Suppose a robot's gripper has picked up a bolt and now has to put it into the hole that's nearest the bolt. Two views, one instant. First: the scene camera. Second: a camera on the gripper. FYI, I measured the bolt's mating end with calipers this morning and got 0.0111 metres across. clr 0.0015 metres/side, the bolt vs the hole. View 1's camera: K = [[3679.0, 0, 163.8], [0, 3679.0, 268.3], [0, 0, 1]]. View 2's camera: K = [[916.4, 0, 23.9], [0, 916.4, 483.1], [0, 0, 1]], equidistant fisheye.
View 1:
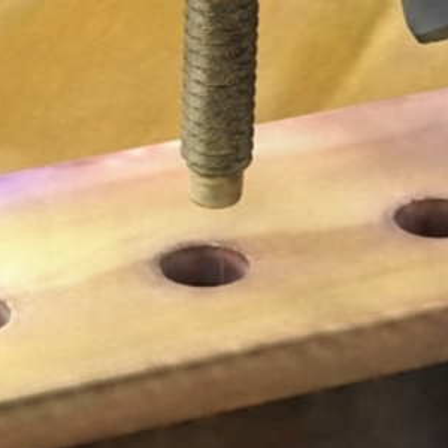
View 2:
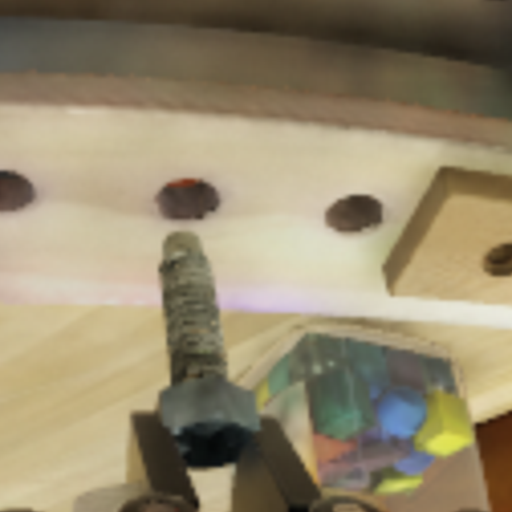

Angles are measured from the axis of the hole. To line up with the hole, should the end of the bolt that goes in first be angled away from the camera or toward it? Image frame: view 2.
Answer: toward
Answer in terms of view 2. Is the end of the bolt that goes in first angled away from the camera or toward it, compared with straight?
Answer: away
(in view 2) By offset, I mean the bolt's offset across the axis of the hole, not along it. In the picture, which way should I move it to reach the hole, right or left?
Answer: right
